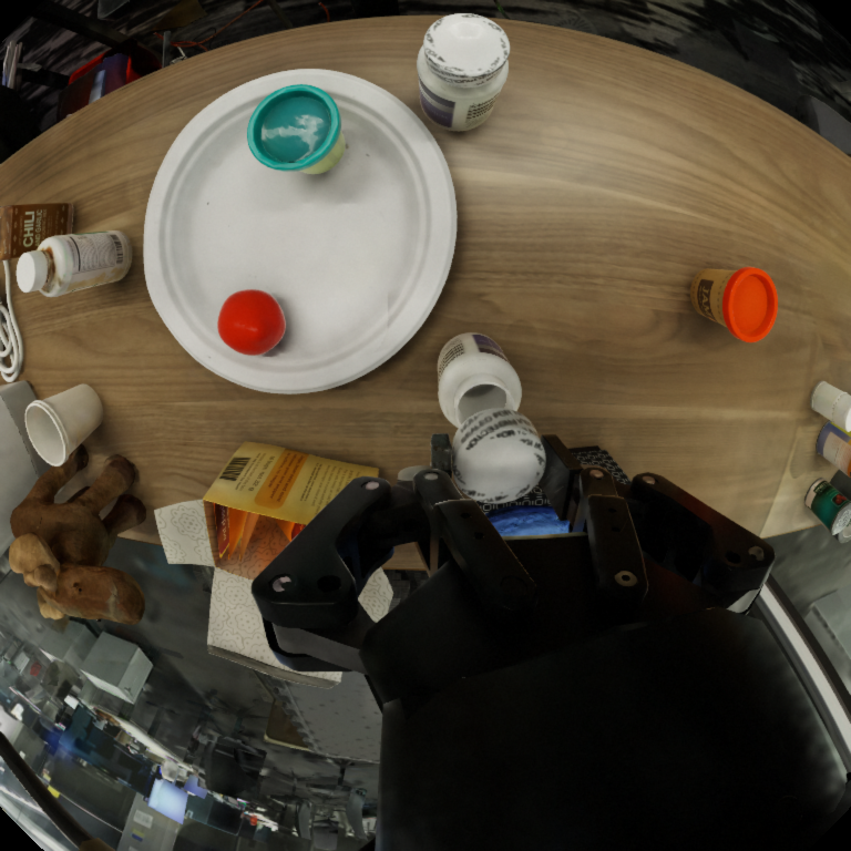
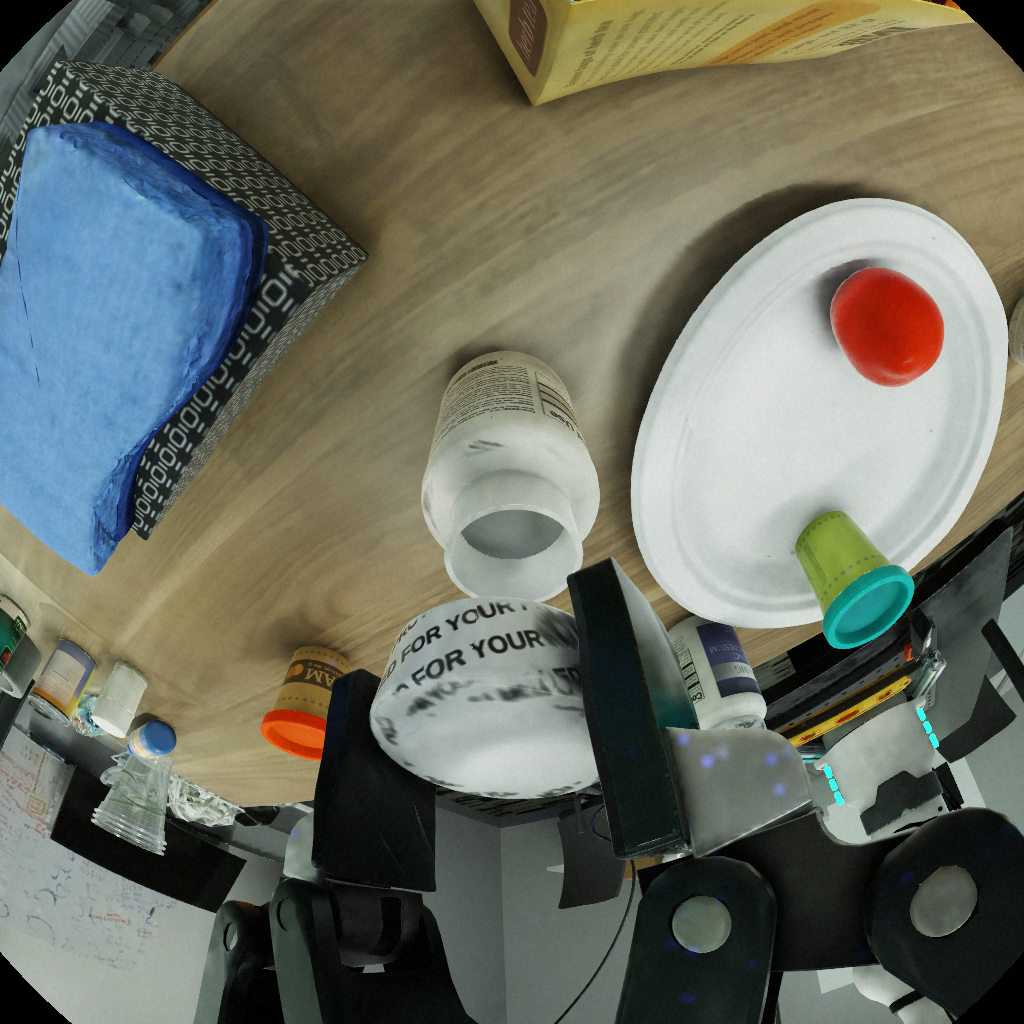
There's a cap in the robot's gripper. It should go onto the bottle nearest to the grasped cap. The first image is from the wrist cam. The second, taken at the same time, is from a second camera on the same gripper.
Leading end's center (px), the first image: (495, 444)
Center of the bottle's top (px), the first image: (485, 410)
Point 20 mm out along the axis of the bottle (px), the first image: (490, 428)
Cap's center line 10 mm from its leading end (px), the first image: (499, 458)
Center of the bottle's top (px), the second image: (514, 561)
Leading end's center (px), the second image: (505, 670)
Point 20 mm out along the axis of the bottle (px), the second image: (518, 632)
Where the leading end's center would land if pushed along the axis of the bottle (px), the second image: (502, 554)
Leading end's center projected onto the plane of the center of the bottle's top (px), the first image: (486, 416)
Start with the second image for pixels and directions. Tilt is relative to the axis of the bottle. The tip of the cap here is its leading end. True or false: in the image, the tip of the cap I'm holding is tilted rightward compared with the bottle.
True
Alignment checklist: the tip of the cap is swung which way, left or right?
right
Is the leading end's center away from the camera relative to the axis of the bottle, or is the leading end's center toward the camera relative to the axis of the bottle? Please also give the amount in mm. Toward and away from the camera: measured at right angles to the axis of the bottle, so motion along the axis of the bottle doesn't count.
2.0 mm toward
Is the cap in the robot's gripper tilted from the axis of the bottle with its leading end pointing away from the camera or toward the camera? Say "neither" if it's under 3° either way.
Away
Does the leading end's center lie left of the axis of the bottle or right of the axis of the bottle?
Left
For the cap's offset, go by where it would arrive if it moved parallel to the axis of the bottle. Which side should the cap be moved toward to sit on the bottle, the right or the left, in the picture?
right
